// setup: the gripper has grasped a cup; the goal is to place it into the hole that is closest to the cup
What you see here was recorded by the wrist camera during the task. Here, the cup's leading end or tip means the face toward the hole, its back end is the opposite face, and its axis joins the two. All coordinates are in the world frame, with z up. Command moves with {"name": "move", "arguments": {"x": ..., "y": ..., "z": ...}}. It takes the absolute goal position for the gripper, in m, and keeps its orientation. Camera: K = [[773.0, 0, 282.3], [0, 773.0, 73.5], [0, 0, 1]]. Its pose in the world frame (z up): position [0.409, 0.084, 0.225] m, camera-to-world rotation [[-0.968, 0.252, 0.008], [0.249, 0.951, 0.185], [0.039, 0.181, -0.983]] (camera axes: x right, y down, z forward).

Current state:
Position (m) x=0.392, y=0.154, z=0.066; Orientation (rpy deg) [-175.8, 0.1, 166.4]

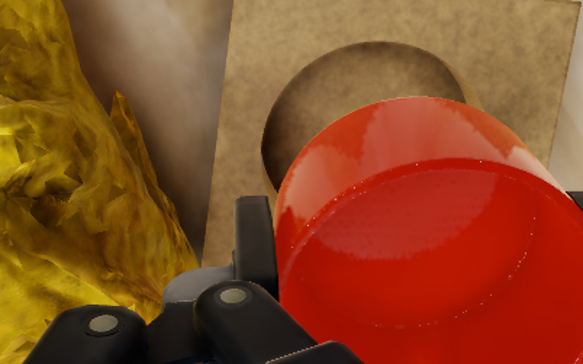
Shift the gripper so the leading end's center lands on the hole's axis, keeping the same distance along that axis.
{"name": "move", "arguments": {"x": 0.392, "y": 0.150, "z": 0.066}}
